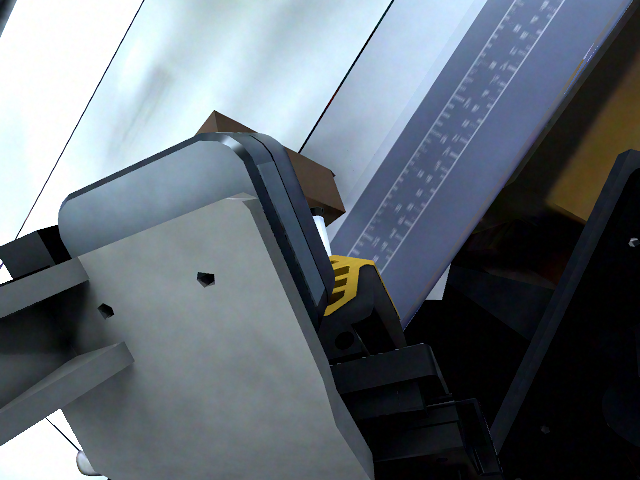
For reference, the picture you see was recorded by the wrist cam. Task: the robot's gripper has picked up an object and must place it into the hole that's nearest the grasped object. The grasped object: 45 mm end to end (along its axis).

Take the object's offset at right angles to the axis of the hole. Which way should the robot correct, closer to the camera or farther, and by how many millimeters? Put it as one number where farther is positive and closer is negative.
+4 mm
